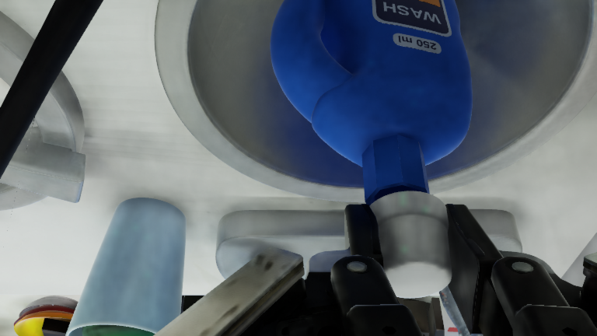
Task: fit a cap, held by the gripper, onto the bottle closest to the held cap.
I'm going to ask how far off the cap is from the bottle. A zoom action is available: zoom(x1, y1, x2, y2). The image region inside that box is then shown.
zoom(350, 170, 490, 310)
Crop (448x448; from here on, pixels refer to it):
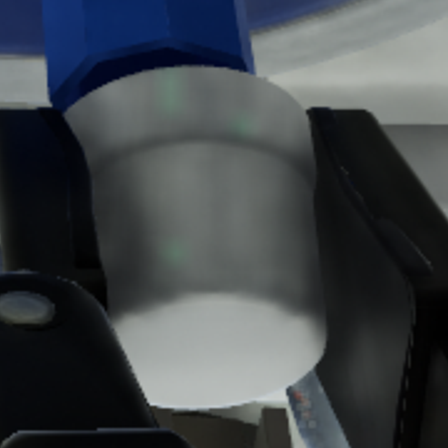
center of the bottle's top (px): (154, 101)
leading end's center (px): (177, 145)
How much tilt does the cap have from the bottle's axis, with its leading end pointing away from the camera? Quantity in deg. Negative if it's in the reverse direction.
2
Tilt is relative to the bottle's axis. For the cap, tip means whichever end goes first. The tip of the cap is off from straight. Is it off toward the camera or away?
away
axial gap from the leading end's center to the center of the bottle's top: 2.7 mm
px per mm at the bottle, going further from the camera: 5.9
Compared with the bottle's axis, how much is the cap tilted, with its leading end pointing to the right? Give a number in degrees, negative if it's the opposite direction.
0
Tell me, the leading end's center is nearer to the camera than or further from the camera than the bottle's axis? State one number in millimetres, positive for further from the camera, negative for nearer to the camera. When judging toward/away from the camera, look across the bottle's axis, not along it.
3.9
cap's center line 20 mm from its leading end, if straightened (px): (202, 331)
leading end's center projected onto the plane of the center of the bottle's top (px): (174, 121)
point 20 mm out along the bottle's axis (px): (176, 284)
